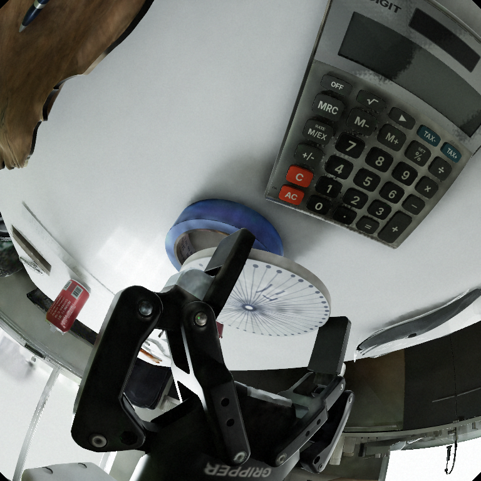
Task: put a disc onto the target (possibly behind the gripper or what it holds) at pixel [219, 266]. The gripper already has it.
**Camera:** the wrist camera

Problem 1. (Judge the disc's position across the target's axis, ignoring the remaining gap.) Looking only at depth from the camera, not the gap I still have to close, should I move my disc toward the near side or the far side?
Toward the far side.

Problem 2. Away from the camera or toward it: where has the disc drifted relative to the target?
Toward it

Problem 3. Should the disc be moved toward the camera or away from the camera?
away from the camera

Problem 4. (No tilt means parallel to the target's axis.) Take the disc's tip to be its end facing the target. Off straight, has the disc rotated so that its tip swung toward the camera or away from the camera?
Toward the camera

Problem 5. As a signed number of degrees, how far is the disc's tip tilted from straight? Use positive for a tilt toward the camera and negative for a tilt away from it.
+2°

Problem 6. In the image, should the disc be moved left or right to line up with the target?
Left
